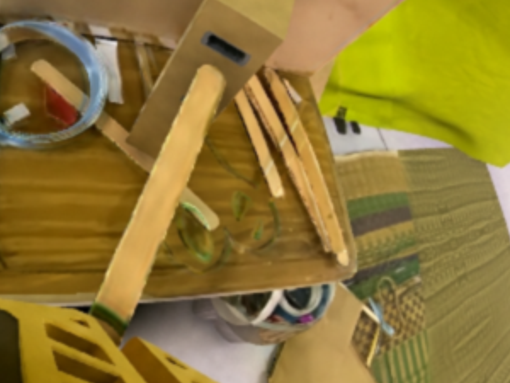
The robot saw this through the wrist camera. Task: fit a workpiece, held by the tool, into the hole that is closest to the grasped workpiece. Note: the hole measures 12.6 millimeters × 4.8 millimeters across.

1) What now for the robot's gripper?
Swing the workpiece's tail end 6° nearer to the camera, pivoting on its leading end. Turn it 9° anticlockwise, as seen from its tail end. Shift the workpiece 4.4 mm nearer to the camera. Then guide it straight in.
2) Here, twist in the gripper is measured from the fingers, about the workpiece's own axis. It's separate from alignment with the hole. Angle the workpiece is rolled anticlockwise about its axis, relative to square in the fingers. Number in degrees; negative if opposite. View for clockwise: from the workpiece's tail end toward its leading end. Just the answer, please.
+2
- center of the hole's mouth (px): (225, 48)
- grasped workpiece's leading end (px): (215, 68)
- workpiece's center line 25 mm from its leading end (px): (188, 131)
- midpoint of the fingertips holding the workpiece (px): (100, 340)
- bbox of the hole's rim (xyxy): [204, 33, 247, 64]
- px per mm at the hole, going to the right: 3.3
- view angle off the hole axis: 39°
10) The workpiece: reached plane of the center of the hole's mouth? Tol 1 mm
no
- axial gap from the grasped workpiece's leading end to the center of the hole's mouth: 5.4 mm
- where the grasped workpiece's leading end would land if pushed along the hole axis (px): (220, 58)
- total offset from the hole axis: 4.4 mm
